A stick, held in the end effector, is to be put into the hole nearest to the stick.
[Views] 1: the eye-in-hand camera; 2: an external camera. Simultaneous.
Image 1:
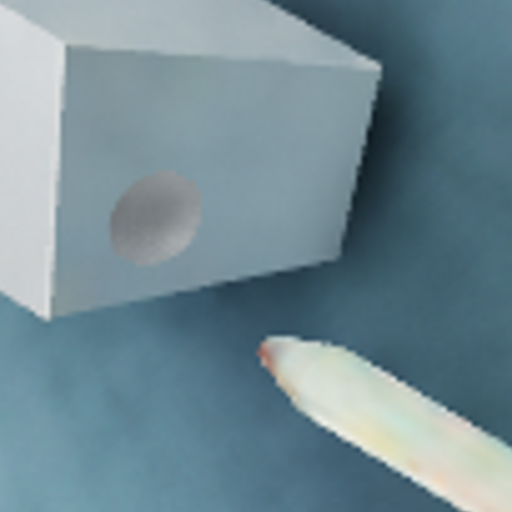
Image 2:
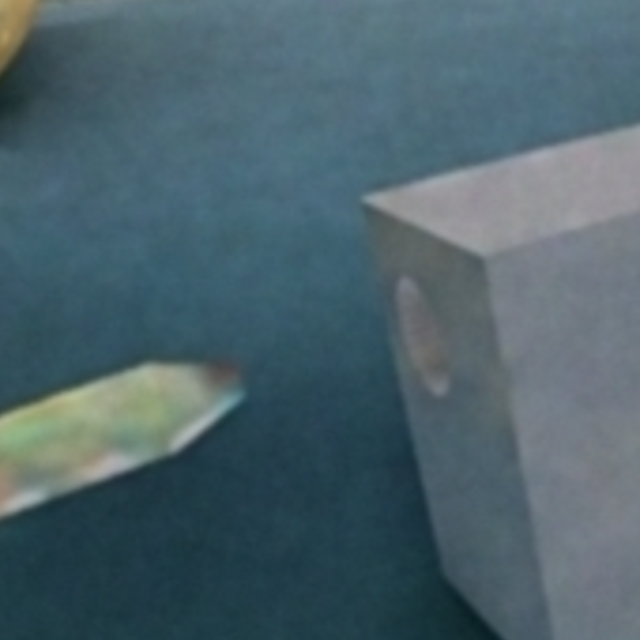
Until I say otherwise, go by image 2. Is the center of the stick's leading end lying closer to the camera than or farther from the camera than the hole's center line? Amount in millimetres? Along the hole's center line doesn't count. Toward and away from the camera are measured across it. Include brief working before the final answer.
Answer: Image 2: leading end at [241, 379], hole at [421, 336]
Image 1: leading end at [268, 346], hole at [158, 219]
Let g be the gap along the axis, d the offset away from image 2's camera, and s the offset downward in image 2
s ≈ -1.9 mm
In image 2 it looks 23.3 mm out along the axis: 0.96 g + 0.29 d = 23.3
In image 1 it looks 7.9 mm across the axis (down is positive): 0.58 d - 0.81 s = 7.9
Solving: g = 21.0 mm, d = 11.0 mm
Answer: Farther, 11.0 mm

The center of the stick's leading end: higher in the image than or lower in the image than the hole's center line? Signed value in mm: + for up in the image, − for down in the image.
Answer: 1.9

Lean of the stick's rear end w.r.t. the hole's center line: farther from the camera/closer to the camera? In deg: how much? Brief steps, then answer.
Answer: If it were straight, the stick would be seen about 82° from end-on
It's seen about 83° from end-on
Its rear end leans 83 - 82 = 1° farther from the camera, so its leading end points closer to the camera
Answer: Farther, 1°

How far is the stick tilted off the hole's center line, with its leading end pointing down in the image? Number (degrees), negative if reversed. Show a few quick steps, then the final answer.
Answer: Leading end at [241, 379]
30 mm back along its center line: [18, 460]
If it were straight, that would be at [16, 455]
The difference has a component of 5.1 px down in the image
At about 8.19 px/mm, that's 5.1 / 8.19 = 0.6 mm
Its rear end leans asin(0.6 / 30) = 1° that way, so its leading end points up in the image
Answer: -1
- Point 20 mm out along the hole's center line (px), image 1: [264, 284]
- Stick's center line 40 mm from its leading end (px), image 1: [483, 476]
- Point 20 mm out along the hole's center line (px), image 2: [266, 387]
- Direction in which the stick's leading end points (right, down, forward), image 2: [0.87, -0.33, 0.36]
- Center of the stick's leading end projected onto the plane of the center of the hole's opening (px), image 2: [394, 329]
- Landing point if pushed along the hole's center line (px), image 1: [162, 280]

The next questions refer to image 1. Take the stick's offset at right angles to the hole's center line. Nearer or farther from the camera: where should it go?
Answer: nearer

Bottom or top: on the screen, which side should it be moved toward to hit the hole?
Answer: top
